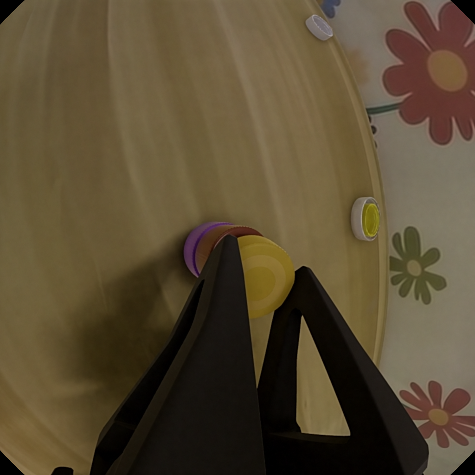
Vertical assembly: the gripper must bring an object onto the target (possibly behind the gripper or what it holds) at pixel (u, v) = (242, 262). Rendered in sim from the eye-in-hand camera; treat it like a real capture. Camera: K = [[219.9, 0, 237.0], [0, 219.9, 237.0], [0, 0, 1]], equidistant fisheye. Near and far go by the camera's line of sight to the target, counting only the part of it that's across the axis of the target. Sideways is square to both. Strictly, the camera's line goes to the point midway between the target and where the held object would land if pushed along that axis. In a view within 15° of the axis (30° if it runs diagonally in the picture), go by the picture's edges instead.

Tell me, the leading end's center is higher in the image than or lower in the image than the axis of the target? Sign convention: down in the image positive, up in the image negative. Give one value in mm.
3
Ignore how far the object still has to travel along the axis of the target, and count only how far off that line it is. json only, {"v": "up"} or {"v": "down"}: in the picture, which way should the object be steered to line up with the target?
{"v": "up"}
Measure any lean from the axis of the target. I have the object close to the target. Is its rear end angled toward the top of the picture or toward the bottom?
Bottom
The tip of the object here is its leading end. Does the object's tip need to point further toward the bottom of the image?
Yes
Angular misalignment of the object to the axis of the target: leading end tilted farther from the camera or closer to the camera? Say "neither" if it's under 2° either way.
Farther
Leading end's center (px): [248, 272]
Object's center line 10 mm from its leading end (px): [257, 283]
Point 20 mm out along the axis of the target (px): [271, 273]
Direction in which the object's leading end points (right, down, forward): [-0.24, -0.24, 0.94]
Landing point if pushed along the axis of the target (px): [241, 269]
